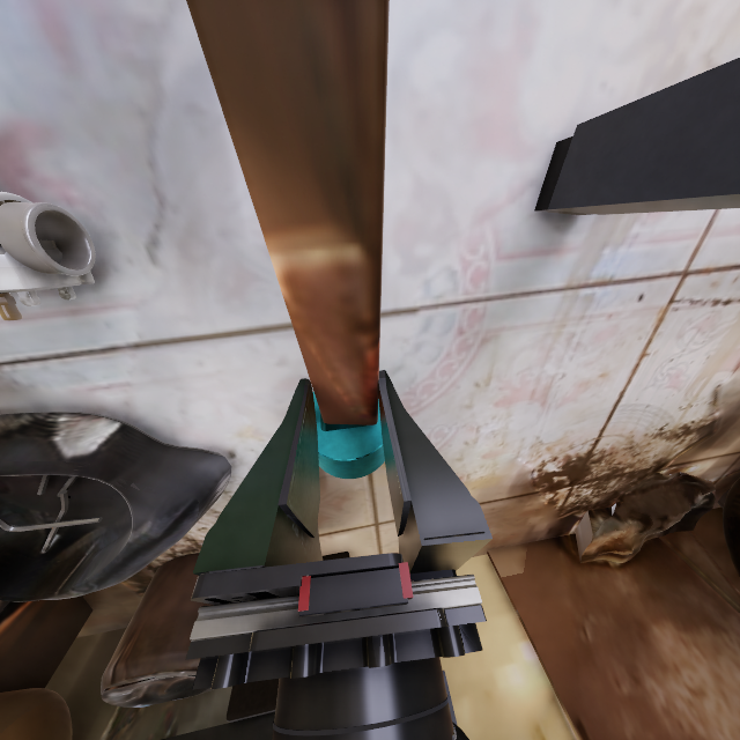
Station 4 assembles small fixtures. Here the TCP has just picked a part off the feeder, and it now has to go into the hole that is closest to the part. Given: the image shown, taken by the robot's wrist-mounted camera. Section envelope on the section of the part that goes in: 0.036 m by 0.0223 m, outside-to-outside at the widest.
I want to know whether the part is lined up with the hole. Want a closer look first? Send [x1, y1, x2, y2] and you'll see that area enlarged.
[200, 210, 460, 470]
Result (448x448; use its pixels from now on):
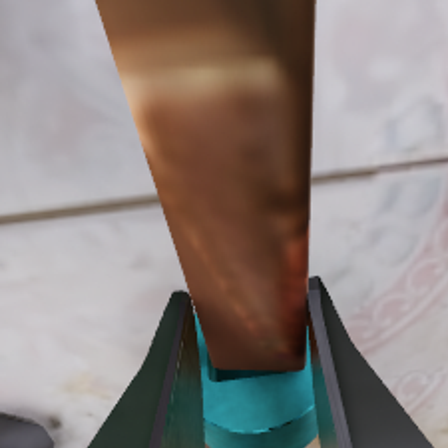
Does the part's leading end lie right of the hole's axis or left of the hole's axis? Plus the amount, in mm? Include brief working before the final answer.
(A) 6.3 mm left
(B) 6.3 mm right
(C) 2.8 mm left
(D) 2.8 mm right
Leading end at (260, 344), hole at (254, 350)
Gap along the axis ≈ 3.2 mm
Pushed straight in, it lands at (261, 348)
Its miss has a component of 7.0 px right
Scale that way ≈ 2.54 px/mm
Offset = 7.0 / 2.54 = 2.8 mm
Answer: D
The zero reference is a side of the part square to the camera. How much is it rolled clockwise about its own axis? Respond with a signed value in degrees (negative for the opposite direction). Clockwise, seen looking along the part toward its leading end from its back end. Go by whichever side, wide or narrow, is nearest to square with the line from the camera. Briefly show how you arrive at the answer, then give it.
Across its leading end, its midline runs from (214, 343) to (306, 345)
Square to the camera, that would run from (214, 351) to (305, 337)
So it's rolled about 12° clockwise
Answer: 12
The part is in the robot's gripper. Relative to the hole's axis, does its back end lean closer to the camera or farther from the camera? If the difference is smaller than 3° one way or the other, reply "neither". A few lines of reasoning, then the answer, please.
If it were straight, the part would be seen about 32° from end-on
It's seen about 30° from end-on
Its back end leans 32 - 30 = 2° closer to the camera, so its leading end points farther from the camera
Answer: neither
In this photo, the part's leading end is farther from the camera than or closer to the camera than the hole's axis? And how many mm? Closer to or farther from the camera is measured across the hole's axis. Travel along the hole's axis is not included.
Farther, 0.2 mm
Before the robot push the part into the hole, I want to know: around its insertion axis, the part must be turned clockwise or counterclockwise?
Counterclockwise
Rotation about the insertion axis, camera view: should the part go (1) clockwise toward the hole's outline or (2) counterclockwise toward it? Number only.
2
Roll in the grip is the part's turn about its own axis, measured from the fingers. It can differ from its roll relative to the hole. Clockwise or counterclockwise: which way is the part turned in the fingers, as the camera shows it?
clockwise
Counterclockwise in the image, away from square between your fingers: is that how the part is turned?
No
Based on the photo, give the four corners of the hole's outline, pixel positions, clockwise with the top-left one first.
(207, 331), (296, 320), (304, 370), (207, 383)
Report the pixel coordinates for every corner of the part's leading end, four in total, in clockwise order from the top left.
(219, 319), (307, 321), (306, 371), (210, 368)
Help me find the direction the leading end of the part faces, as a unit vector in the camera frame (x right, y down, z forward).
[0.01, 0.63, 0.78]
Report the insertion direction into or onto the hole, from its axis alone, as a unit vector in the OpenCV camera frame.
[0.02, 0.65, 0.76]
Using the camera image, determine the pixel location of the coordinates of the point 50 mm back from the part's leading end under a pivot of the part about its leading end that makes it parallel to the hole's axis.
(248, 256)
